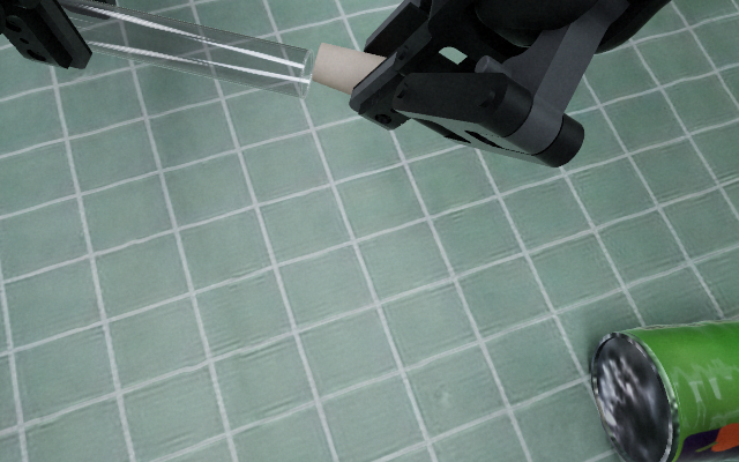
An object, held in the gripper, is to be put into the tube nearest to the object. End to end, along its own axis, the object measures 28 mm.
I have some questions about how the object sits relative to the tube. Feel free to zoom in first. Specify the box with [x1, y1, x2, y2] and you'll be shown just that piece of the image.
[260, 0, 390, 130]
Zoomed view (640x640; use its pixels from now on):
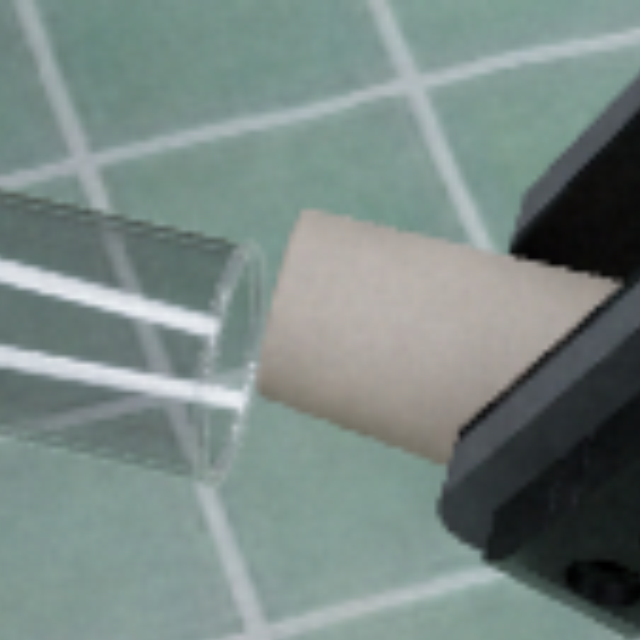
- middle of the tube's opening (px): (238, 368)
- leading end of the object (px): (278, 301)
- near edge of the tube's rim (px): (217, 364)
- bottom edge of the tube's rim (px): (219, 474)
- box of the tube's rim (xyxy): [210, 259, 264, 473]
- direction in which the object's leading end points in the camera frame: [-0.96, -0.26, -0.11]
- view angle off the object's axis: 86 deg
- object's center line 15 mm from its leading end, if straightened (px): (455, 341)
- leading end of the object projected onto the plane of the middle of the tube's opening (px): (258, 297)
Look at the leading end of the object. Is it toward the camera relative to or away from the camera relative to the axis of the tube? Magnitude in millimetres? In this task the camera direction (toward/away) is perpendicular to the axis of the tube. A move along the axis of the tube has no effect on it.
Can't tell exactly from this view: somewhere between 2 mm toward and 8 mm away. A closer look or another angle would help.
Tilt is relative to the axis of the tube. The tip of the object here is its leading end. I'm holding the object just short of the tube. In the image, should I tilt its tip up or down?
Down
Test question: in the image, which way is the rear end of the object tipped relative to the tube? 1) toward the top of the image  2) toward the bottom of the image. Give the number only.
2
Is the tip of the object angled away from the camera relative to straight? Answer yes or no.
no
